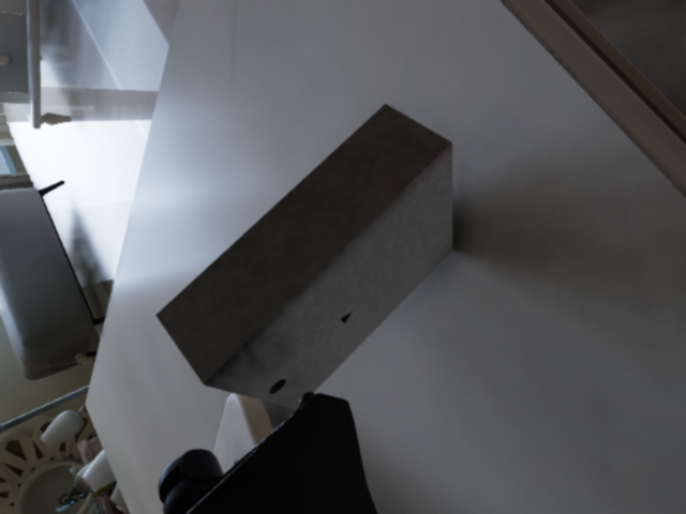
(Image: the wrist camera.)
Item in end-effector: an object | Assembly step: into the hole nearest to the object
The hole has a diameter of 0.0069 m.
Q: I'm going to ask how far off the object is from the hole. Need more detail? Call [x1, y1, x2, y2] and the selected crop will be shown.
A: [220, 340, 330, 450]
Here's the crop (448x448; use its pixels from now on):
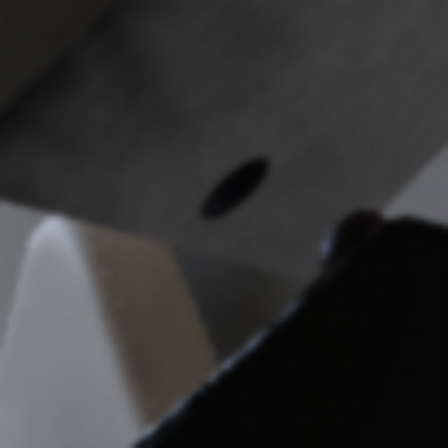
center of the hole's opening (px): (235, 189)
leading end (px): (339, 228)
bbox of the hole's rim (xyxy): [201, 158, 268, 219]
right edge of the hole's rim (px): (267, 160)
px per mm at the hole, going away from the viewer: 4.3
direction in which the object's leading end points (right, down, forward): [-0.68, -0.64, 0.34]
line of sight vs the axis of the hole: 69 deg
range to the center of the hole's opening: 14.8 cm
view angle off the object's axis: 80 deg
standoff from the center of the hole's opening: 9.5 mm
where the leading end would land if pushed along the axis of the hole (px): (270, 143)

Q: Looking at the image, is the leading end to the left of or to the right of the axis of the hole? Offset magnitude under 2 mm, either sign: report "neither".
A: right

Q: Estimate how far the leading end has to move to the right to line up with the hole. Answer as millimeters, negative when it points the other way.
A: -4.5

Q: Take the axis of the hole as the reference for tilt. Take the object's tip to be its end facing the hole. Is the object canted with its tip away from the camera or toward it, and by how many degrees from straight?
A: Tip toward the camera, 8°

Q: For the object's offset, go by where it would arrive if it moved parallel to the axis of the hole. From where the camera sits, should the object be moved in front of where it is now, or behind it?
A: behind

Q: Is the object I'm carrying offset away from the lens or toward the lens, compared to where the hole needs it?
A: It's offset toward the lens.
